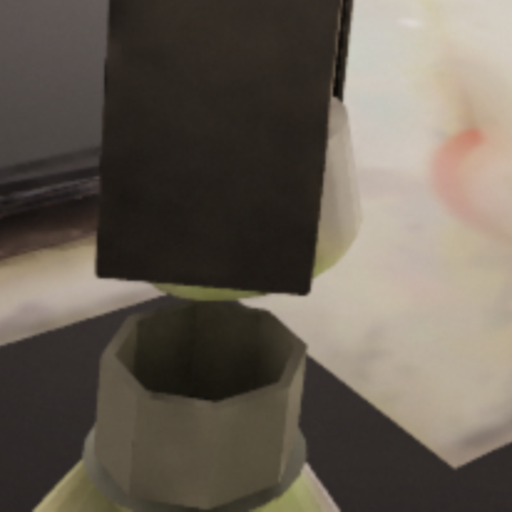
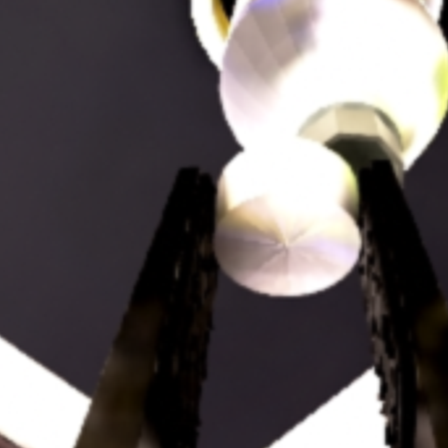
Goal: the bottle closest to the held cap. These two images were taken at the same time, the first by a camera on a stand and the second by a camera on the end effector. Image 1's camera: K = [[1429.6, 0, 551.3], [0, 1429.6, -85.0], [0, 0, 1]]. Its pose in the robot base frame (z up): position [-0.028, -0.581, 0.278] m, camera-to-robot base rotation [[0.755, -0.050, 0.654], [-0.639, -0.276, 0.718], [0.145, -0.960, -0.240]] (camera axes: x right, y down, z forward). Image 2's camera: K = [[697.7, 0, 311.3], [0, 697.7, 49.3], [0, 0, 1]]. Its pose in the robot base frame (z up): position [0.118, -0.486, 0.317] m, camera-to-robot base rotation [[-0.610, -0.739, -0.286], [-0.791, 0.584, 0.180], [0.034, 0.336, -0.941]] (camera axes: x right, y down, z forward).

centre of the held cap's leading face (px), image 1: (248, 248)
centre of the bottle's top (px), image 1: (207, 351)
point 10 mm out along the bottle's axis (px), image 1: (215, 274)
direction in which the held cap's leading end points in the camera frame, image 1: [0.06, 0.97, 0.24]
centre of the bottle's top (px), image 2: (353, 178)
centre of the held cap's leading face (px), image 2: (287, 186)
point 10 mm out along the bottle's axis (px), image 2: (357, 203)
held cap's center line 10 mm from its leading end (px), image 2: (287, 221)
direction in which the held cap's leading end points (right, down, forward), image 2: [-0.02, -0.52, 0.85]
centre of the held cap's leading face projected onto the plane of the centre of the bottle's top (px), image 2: (287, 172)
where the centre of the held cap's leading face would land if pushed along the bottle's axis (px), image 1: (244, 291)
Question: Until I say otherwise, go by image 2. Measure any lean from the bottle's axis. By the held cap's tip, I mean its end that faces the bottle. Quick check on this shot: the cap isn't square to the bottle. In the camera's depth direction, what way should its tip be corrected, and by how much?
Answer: Away from the camera, 12°
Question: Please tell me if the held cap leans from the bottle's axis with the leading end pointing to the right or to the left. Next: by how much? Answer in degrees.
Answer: 2° right
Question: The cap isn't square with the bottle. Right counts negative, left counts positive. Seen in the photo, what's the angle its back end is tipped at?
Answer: 2°
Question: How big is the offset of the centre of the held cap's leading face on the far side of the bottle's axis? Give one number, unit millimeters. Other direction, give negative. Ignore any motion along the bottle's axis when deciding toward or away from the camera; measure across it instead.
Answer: -3.1
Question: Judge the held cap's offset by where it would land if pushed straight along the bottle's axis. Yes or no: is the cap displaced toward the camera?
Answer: Yes
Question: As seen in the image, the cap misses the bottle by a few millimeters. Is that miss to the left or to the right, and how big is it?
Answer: To the left, 14.1 mm
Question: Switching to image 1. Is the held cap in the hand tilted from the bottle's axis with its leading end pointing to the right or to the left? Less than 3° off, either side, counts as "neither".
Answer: right
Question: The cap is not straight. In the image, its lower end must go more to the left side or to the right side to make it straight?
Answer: left
